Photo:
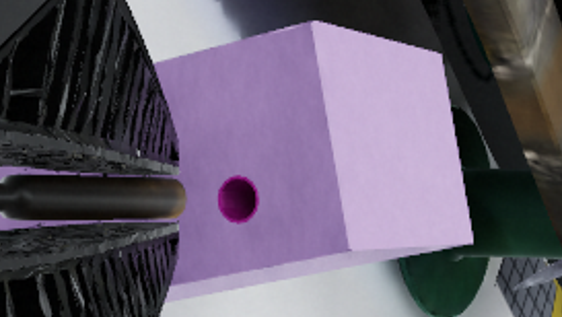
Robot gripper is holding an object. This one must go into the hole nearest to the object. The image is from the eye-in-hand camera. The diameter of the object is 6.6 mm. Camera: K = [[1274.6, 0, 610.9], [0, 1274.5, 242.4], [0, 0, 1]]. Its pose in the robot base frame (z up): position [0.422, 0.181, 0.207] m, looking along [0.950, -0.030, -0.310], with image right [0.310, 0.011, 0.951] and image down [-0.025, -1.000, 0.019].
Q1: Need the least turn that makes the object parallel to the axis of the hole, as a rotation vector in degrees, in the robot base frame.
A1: [0, 13, 0]
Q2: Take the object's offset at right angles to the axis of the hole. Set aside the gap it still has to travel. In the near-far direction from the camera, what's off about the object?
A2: It's too near the camera.
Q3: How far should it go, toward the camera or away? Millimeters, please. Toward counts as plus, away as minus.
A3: -2 mm
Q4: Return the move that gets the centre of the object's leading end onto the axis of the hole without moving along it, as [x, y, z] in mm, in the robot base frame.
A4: [0.0, -0.1, -2.0]
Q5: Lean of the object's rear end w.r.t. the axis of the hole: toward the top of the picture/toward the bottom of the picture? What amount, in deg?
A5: 0 deg
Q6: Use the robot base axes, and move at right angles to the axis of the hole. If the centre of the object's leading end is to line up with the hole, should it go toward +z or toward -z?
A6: -z
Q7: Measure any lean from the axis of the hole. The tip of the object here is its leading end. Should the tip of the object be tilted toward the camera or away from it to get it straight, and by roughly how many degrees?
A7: Away from the camera, 13°
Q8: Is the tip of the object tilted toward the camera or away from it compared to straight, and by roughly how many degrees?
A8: Toward the camera, 13°
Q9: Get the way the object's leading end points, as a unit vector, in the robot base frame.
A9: [0.97, 0.00, 0.23]
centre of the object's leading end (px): (173, 198)
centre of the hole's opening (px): (238, 199)
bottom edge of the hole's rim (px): (238, 220)
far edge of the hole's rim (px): (220, 199)
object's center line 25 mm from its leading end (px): (31, 197)
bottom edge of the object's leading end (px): (173, 219)
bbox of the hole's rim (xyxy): [220, 178, 256, 220]
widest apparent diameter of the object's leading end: 42 px
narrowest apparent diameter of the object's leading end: 28 px
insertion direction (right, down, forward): [0.31, -0.03, 0.95]
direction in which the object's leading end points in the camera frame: [0.52, -0.02, 0.85]
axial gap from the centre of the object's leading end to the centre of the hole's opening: 21 mm
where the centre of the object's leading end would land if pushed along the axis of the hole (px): (247, 199)
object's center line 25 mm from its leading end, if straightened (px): (61, 197)
